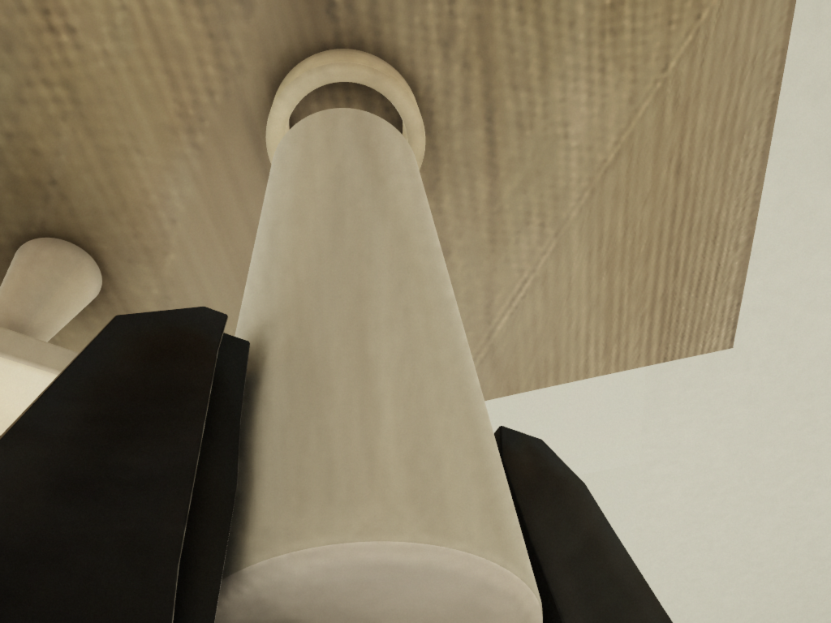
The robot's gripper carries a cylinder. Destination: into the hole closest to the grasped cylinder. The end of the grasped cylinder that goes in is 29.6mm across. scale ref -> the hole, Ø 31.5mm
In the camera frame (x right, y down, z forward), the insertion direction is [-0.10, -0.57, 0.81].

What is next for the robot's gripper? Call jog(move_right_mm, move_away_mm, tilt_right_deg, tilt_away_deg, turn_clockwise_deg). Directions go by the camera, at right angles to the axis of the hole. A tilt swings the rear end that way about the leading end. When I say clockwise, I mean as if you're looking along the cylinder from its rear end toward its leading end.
jog(0.3, 7.0, 1, -1, 0)
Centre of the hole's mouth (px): x=346, y=146
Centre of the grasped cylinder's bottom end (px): x=345, y=181
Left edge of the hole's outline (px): x=283, y=145
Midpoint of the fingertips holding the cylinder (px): x=335, y=451
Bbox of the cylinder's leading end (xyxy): [270, 108, 418, 245]
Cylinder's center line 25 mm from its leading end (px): x=345, y=243
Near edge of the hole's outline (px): x=346, y=81
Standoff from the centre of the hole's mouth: 40 mm
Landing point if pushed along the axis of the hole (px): x=345, y=119
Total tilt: 1°
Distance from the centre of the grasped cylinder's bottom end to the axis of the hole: 7 mm
